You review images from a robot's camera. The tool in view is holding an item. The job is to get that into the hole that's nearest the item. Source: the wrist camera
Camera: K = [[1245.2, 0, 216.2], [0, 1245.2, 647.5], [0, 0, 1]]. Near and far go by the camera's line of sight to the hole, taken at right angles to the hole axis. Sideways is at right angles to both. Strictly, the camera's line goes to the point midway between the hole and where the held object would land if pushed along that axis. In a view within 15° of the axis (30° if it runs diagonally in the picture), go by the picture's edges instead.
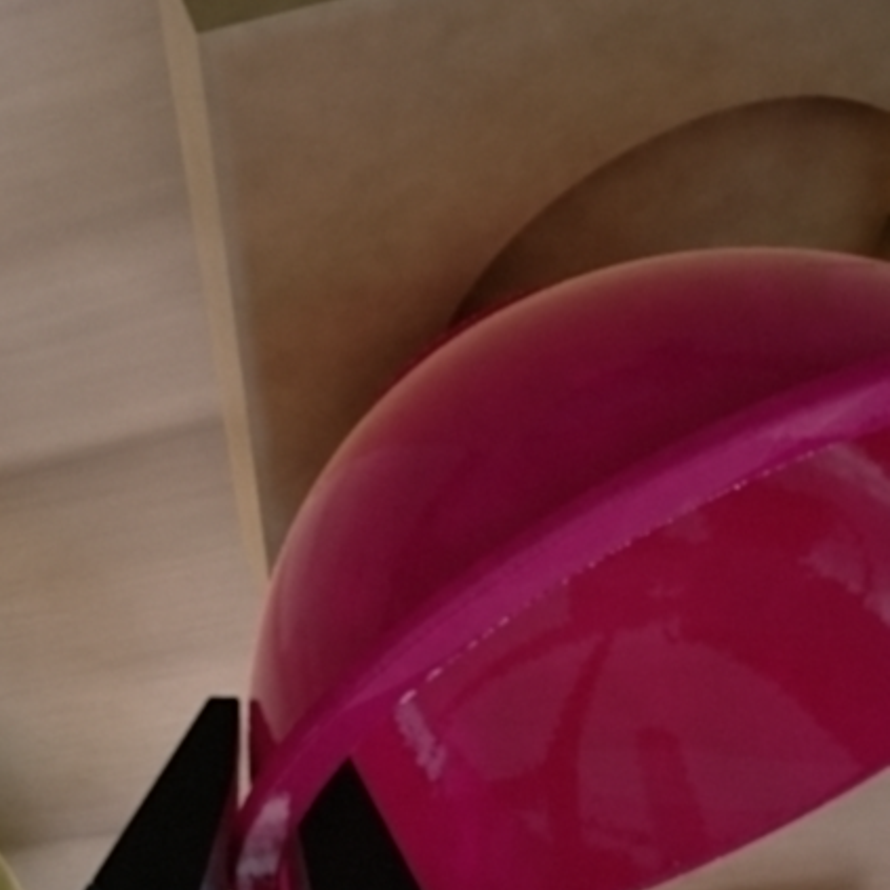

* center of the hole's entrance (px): (674,339)
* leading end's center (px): (510,427)
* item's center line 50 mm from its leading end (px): (701,725)
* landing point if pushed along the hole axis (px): (500,406)
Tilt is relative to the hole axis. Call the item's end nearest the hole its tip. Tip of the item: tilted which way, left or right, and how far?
4° to the left
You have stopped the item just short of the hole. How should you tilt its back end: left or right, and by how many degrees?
Left, 4°
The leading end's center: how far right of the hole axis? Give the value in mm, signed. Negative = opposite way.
-24
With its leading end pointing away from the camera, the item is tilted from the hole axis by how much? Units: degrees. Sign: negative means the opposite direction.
-3
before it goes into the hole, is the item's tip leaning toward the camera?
yes
